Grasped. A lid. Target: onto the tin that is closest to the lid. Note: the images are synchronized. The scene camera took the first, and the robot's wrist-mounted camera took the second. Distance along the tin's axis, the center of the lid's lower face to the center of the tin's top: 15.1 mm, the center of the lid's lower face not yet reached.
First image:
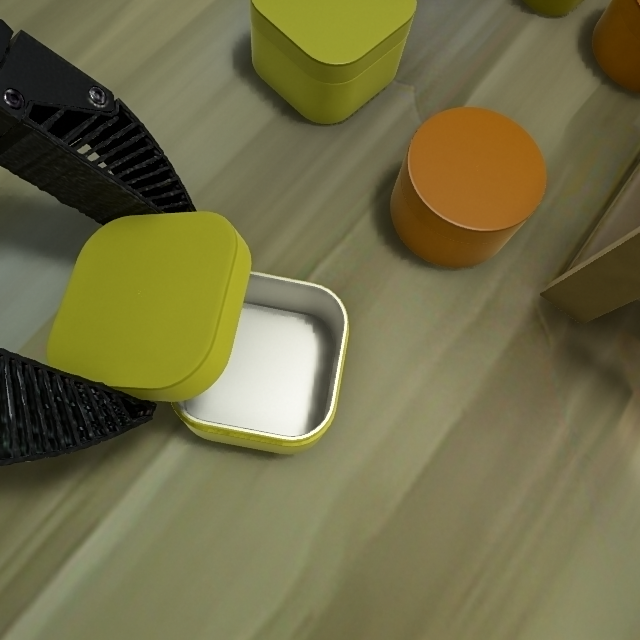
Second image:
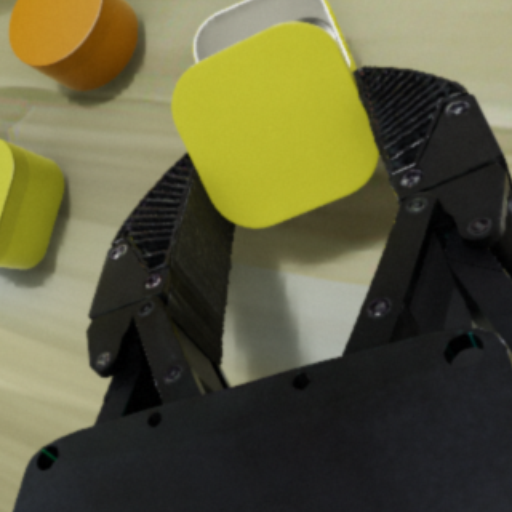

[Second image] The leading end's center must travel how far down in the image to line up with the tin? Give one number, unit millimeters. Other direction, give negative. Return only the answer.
-30.2

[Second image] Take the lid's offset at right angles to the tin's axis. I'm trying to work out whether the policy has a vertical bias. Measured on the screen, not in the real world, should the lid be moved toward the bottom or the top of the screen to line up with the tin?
Top

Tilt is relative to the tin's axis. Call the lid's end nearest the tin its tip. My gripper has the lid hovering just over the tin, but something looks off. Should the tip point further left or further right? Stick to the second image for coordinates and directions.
Further right.

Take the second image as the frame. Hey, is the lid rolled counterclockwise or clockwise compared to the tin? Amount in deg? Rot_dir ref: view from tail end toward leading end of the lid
counterclockwise, 0.8°

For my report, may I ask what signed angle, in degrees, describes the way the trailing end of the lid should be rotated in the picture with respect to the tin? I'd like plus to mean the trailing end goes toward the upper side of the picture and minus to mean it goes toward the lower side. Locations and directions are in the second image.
+24.8°

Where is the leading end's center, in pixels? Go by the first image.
[159, 311]

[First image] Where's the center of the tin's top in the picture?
[261, 350]

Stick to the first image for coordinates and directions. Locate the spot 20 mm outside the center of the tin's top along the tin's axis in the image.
[261, 332]

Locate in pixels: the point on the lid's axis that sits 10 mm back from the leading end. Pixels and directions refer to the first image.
[140, 295]

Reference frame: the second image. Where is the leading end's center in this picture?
[278, 123]

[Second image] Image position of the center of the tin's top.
[268, 56]

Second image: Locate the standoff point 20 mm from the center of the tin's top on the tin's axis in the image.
[251, 32]

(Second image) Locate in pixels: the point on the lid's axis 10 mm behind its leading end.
[272, 128]

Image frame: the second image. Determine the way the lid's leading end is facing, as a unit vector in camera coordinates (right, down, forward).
[0.17, -0.15, 0.97]

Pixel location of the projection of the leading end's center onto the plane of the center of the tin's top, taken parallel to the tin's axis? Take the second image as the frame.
[290, 135]

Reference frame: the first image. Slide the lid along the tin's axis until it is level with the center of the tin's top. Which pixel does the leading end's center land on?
[167, 326]

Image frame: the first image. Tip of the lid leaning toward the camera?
Yes

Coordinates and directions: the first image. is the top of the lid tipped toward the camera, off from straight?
no

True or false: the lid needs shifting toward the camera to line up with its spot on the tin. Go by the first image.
True
